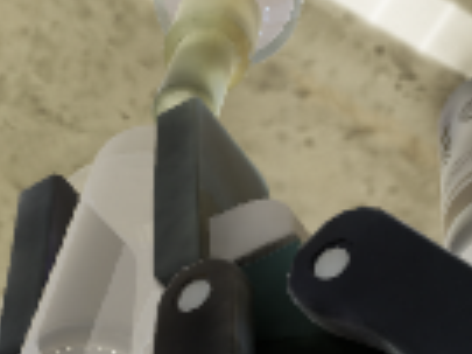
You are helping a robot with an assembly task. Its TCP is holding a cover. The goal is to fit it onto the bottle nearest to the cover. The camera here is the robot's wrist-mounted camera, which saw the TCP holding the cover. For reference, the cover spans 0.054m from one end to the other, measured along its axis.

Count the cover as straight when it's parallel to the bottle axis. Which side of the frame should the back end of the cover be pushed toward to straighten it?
Left
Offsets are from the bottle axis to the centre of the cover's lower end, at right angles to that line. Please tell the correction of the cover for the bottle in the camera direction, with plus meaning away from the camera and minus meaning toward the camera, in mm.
+3.4 mm
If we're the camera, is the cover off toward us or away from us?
toward us
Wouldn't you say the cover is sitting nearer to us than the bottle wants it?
Yes
